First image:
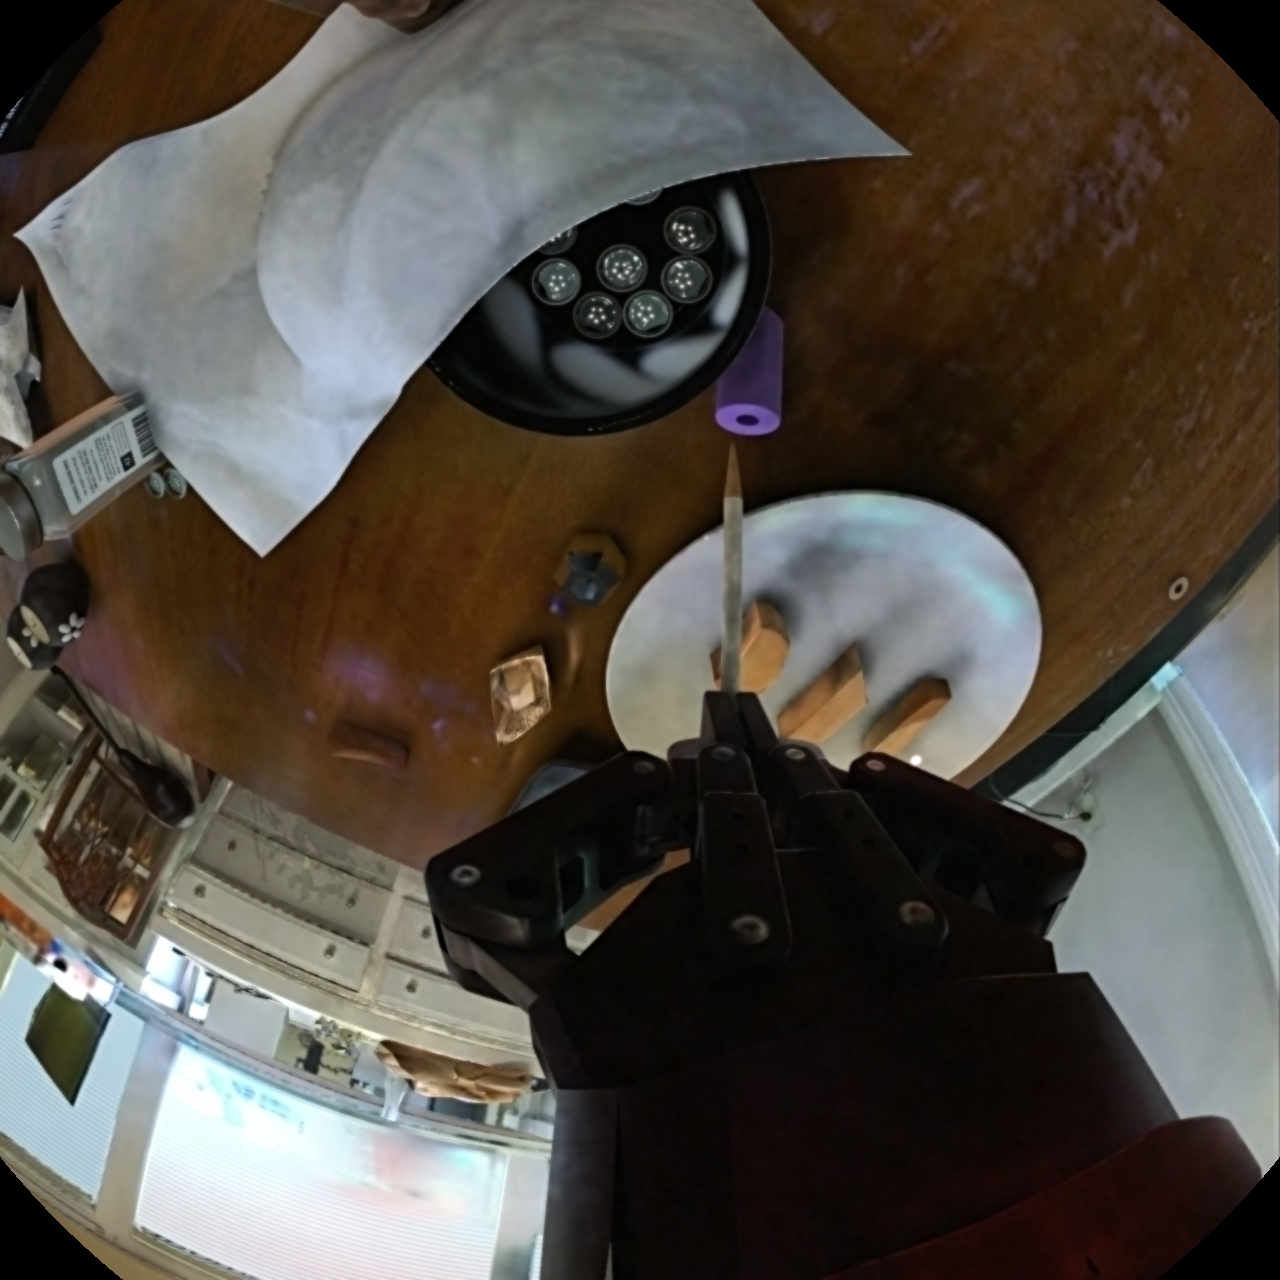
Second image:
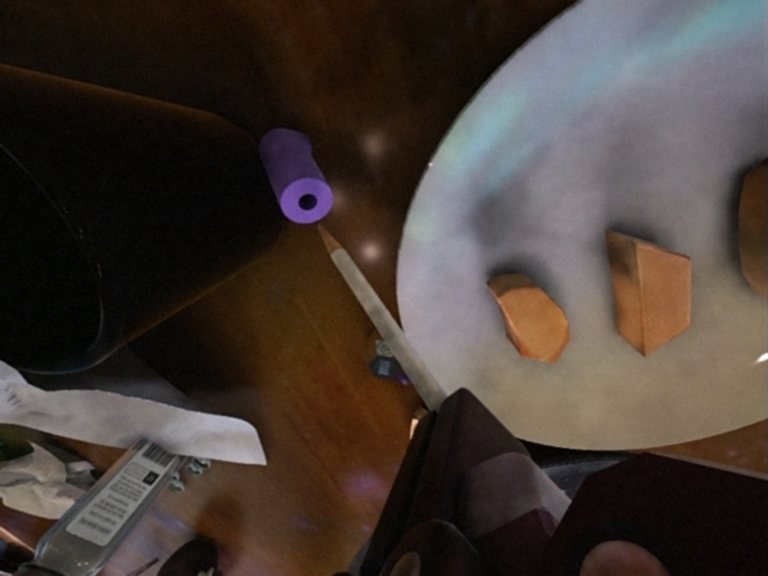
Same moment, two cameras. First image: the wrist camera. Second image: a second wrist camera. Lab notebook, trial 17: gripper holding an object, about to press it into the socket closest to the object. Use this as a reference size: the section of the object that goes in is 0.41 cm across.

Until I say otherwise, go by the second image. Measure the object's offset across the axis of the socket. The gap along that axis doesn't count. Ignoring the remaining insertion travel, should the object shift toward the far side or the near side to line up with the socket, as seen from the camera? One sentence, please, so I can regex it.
It should shift toward the near side.

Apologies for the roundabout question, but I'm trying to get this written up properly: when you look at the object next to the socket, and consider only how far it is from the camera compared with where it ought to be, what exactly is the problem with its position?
It's too far from the camera

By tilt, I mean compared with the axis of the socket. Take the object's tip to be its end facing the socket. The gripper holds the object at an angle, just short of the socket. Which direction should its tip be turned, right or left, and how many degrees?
Right, 6 degrees

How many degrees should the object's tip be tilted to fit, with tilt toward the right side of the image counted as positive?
6°
